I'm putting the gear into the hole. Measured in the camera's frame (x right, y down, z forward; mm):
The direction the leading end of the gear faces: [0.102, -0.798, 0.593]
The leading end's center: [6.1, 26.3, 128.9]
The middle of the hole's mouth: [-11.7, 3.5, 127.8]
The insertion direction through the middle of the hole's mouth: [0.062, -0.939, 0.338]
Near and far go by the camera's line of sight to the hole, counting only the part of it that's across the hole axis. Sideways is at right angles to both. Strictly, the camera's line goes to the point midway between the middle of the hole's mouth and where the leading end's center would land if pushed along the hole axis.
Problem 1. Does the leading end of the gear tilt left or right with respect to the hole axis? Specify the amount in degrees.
3.1° right
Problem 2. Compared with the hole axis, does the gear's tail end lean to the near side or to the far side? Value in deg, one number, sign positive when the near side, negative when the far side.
+16.6
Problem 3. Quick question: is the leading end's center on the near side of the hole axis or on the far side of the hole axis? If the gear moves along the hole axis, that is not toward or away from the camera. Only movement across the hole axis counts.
far side
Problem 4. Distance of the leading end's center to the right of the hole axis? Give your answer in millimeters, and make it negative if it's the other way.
+19.4
